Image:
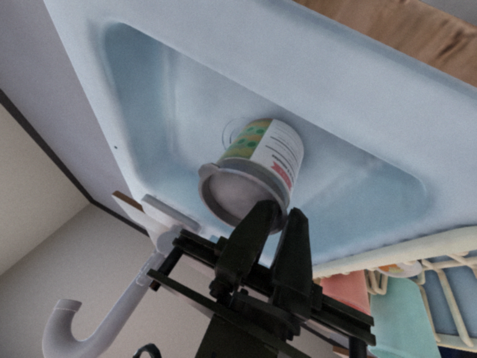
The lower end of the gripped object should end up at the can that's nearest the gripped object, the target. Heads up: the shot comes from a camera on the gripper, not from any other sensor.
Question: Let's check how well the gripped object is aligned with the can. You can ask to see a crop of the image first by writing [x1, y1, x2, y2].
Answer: [190, 150, 320, 280]
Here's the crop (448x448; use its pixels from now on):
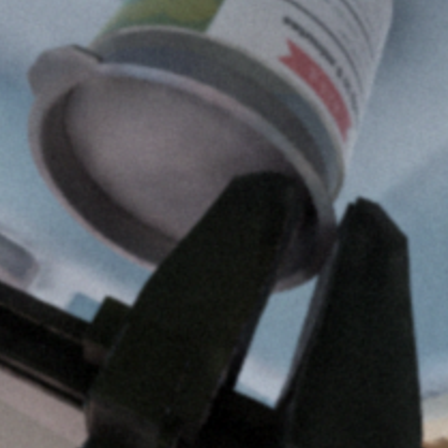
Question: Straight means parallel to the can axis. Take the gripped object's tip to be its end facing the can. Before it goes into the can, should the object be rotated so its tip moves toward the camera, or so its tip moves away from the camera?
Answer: It should be rotated so its tip moves toward the camera.
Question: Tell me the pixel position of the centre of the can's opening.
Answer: [197, 141]
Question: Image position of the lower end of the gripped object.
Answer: [188, 159]
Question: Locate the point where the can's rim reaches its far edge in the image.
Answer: [165, 203]
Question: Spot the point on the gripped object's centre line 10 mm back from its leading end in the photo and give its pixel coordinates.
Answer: [170, 194]
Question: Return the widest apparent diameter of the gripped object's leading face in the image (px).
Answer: 282
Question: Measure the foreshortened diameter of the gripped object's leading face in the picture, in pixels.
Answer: 174
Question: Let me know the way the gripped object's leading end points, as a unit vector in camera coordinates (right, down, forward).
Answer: [0.39, -0.63, 0.67]
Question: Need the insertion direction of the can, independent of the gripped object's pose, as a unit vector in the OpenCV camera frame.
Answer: [0.41, -0.67, 0.62]
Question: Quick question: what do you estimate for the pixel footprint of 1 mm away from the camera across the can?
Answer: 2.7
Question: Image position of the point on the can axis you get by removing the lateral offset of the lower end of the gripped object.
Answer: [189, 157]
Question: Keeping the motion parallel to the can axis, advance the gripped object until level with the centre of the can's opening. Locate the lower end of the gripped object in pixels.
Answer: [197, 143]
